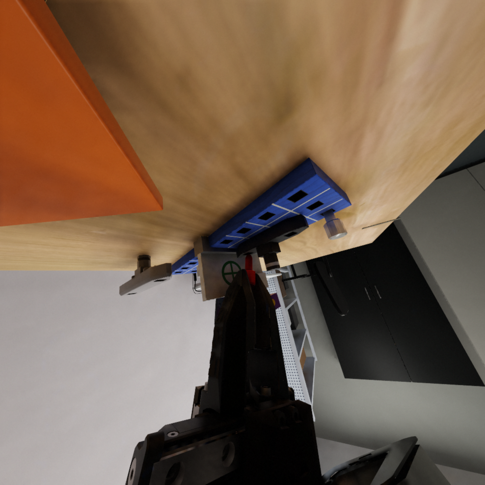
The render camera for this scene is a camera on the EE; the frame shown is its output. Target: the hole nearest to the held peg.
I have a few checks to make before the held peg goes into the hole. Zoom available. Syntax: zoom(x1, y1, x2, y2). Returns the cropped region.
zoom(190, 200, 290, 300)
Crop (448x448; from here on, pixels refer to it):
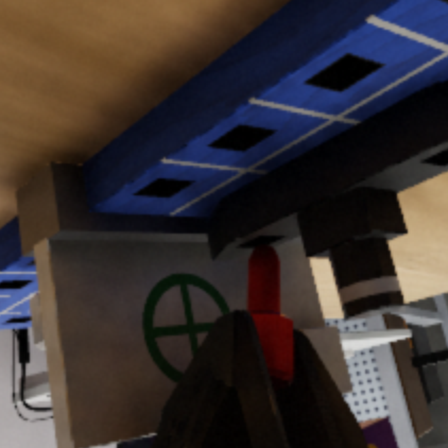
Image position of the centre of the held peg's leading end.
(264, 248)
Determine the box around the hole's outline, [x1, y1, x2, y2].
[234, 235, 287, 247]
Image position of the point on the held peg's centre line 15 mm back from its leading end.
(263, 319)
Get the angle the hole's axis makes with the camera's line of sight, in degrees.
77
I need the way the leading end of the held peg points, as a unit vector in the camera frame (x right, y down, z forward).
[0.03, -0.84, 0.54]
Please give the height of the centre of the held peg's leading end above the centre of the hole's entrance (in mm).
1.6
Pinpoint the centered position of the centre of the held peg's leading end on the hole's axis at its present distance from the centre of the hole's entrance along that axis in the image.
(262, 249)
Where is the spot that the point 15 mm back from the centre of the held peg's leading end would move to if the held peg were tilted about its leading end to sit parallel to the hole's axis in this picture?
(280, 323)
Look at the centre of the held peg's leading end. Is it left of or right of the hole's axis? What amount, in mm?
0.4 mm right
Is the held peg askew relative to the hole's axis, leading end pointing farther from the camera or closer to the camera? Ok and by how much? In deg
16° farther
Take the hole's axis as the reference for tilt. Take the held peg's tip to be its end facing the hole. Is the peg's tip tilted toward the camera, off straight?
No.
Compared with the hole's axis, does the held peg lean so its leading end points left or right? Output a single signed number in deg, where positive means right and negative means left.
12
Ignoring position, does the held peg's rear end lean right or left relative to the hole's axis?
left
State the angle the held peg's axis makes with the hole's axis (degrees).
20
